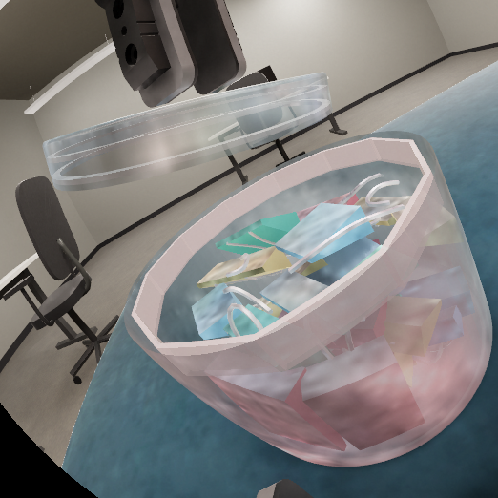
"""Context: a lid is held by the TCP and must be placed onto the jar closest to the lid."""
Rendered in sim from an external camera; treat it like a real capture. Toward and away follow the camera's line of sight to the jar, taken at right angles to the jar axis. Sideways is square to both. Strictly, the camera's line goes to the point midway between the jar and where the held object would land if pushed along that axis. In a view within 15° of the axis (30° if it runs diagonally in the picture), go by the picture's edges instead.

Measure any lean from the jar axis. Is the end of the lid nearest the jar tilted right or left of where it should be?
left
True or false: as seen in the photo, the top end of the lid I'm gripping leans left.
False
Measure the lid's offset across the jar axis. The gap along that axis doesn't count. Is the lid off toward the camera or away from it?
away
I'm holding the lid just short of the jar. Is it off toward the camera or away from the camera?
It's off away from the camera.
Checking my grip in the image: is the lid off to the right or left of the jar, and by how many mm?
Left, 8 mm
